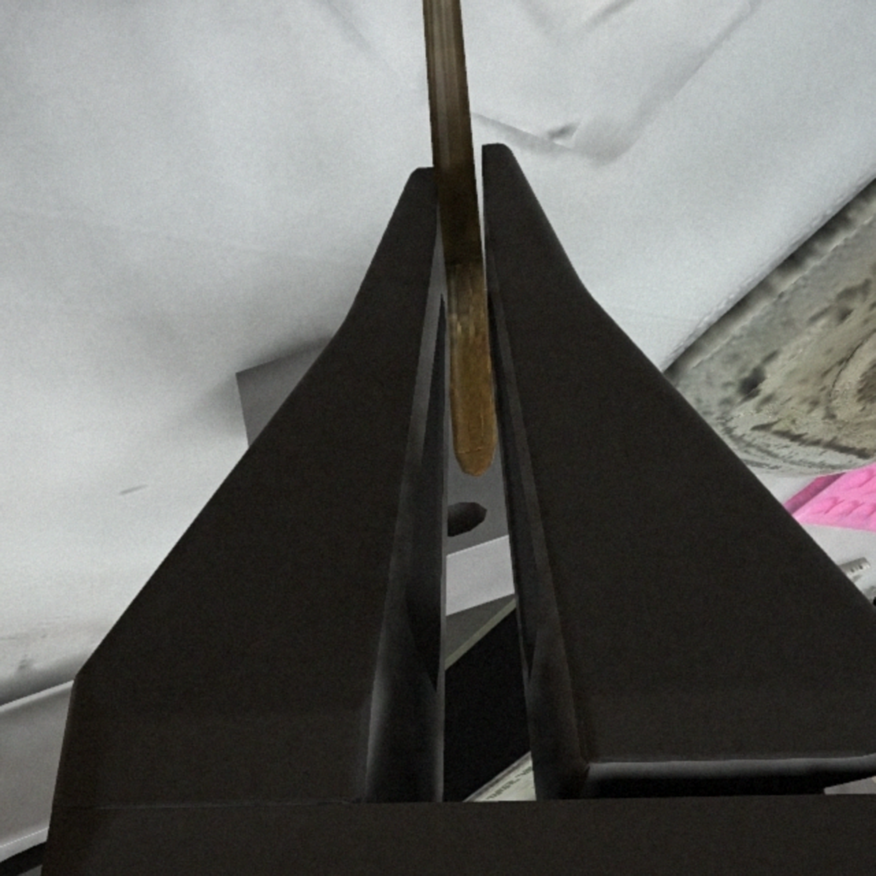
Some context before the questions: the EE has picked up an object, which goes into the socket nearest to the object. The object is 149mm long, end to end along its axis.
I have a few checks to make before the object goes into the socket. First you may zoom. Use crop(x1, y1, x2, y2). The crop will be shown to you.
crop(390, 350, 620, 580)
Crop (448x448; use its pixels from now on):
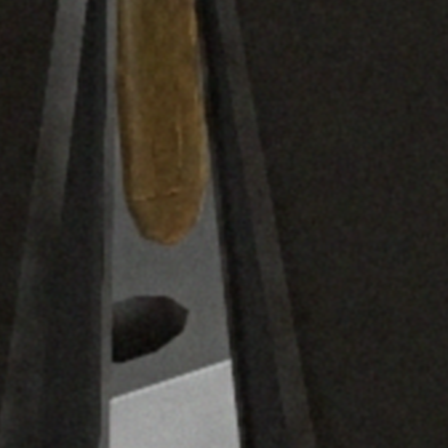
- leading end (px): [169, 238]
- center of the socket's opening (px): [130, 328]
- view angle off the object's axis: 30 degrees
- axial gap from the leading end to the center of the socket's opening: 22.2 mm
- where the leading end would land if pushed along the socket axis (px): [197, 337]

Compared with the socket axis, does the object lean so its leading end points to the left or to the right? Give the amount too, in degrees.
left, 5 degrees

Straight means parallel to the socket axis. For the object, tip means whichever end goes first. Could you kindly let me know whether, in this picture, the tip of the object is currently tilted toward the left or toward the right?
The tip is tilted toward the left.

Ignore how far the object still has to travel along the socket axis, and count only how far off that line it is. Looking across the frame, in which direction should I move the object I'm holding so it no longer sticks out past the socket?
To the left.

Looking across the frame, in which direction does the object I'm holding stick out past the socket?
To the right.

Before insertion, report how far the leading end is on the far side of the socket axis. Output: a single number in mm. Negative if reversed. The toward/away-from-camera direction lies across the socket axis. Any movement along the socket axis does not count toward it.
-3.4
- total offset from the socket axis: 7.5 mm
